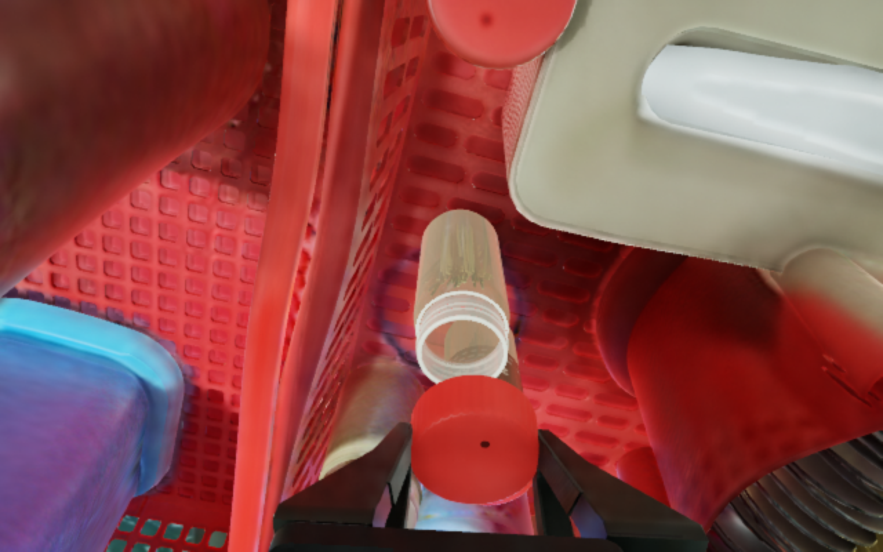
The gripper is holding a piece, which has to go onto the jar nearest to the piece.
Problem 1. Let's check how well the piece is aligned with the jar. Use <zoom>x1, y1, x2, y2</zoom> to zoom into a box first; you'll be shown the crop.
<zoom>340, 280, 610, 550</zoom>
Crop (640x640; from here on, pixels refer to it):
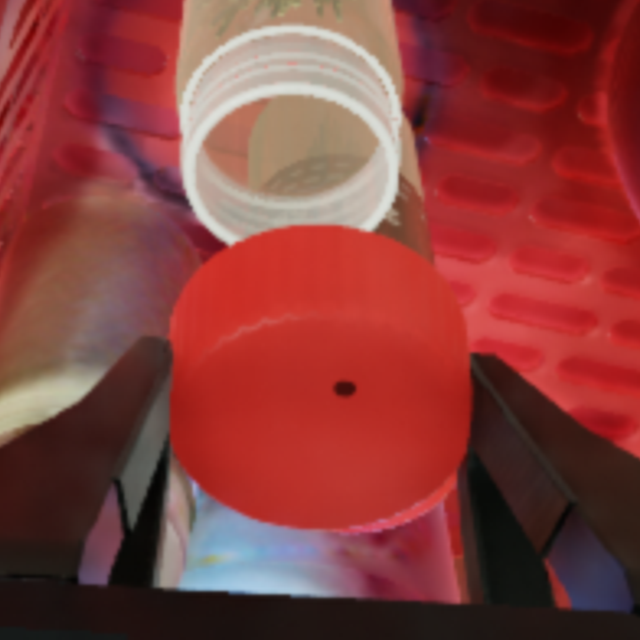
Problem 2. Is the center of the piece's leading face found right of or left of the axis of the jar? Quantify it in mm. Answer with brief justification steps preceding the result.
Leading end at (317, 340), jar at (291, 177)
Gap along the axis ≈ 27.5 mm
Pushed straight on, it lands at (312, 221)
Its miss has a component of 19.5 px right
Scale that way ≈ 6.25 px/mm
Offset = 19.5 / 6.25 = 3.1 mm
Answer: right, 3.1 mm
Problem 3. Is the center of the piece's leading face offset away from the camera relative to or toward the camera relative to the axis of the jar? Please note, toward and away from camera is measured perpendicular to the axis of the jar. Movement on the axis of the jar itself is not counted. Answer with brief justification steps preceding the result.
Leading end at (317, 340), jar at (291, 177)
Gap along the axis ≈ 27.5 mm
Pushed straight on, it lands at (312, 221)
Its miss has a component of 44.5 px away from the camera
Scale that way ≈ 5.02 px/mm
Offset = 44.5 / 5.02 = 8.9 mm
Answer: away
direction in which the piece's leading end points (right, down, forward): [0.03, -0.48, 0.88]
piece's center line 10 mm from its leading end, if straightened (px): (319, 392)
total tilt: 1°
